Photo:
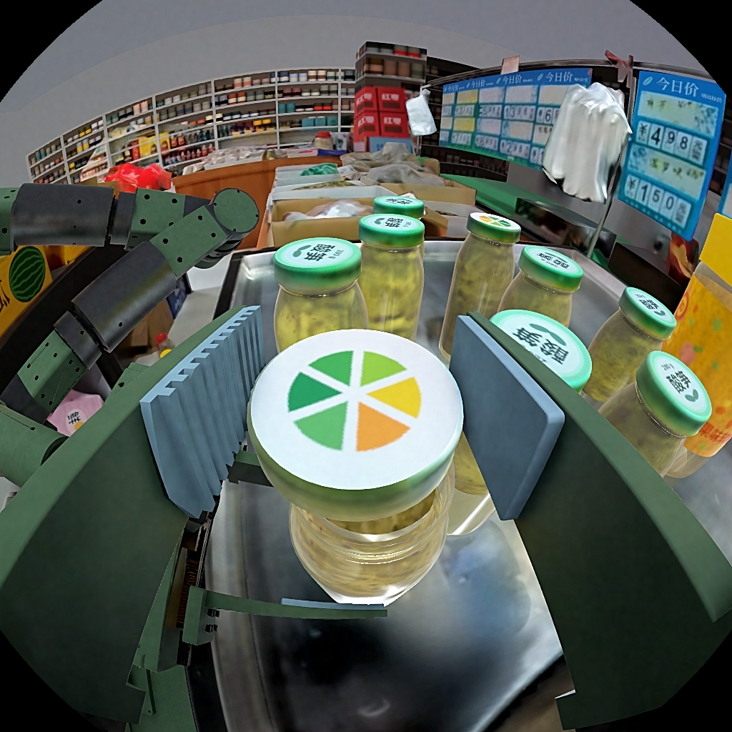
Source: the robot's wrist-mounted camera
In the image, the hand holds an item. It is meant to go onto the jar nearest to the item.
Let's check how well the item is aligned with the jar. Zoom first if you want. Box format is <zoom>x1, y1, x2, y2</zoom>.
<zoom>160, 350, 490, 680</zoom>
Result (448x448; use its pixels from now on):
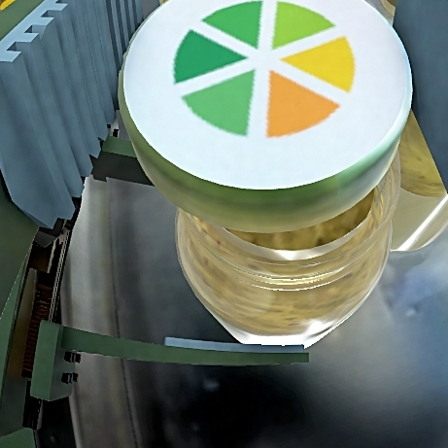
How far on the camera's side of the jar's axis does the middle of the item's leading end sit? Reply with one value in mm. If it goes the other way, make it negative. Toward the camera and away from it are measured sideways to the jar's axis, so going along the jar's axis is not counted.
-7.3
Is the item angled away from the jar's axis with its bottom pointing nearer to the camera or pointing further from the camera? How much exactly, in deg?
0 degrees
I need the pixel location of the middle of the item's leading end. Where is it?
(265, 102)
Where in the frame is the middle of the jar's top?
(289, 154)
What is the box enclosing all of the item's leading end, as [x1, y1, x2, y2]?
[130, 11, 401, 233]
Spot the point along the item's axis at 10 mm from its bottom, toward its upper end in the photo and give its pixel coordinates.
(264, 68)
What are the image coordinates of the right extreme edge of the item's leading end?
(399, 104)
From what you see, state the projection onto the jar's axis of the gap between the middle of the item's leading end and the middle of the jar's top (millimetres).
6.8
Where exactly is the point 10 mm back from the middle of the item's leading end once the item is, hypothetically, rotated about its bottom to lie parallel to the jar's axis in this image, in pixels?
(265, 68)
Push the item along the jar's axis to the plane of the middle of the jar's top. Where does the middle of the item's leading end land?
(265, 122)
